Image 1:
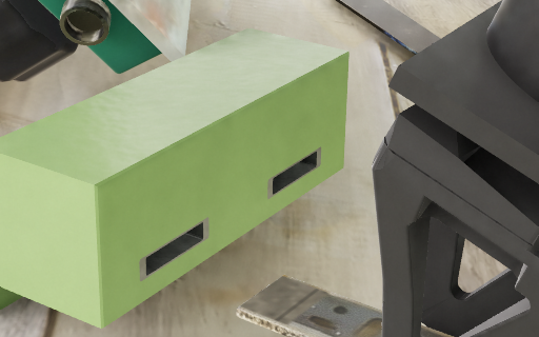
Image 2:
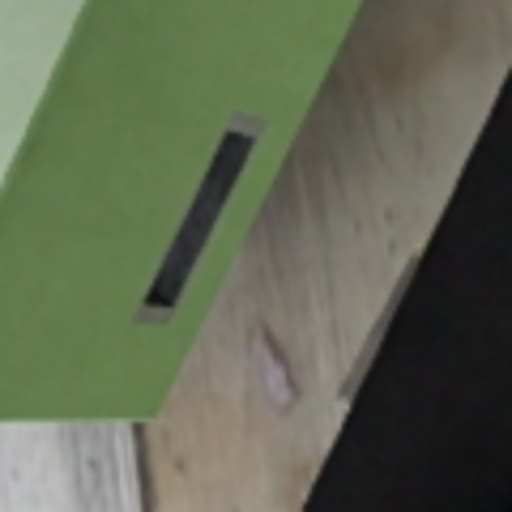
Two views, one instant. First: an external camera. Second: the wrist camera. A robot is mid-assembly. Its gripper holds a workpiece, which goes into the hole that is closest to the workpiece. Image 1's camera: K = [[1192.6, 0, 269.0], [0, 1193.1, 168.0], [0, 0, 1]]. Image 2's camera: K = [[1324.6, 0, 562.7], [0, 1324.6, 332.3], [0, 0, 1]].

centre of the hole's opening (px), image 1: [175, 248]
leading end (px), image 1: [260, 294]
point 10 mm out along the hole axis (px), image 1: [199, 257]
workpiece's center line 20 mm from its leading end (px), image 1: [313, 315]
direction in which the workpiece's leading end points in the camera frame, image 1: [-0.83, -0.26, 0.49]
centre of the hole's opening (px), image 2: [199, 221]
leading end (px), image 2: [379, 323]
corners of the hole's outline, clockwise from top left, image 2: [227, 129], [256, 137], [172, 307], [142, 304]
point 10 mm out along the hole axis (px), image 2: [242, 252]
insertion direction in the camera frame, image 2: [-0.77, -0.50, 0.39]
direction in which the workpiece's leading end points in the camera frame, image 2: [-0.77, -0.51, 0.38]
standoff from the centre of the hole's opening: 33.1 mm
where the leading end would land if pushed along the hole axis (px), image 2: [231, 219]
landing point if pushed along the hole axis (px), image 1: [178, 264]

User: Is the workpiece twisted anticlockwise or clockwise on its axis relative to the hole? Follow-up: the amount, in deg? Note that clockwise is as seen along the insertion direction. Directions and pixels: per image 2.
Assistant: 1 degree clockwise

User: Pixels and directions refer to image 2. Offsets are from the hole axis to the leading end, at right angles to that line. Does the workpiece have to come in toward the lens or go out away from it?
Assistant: in

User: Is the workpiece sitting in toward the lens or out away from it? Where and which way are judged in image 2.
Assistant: out
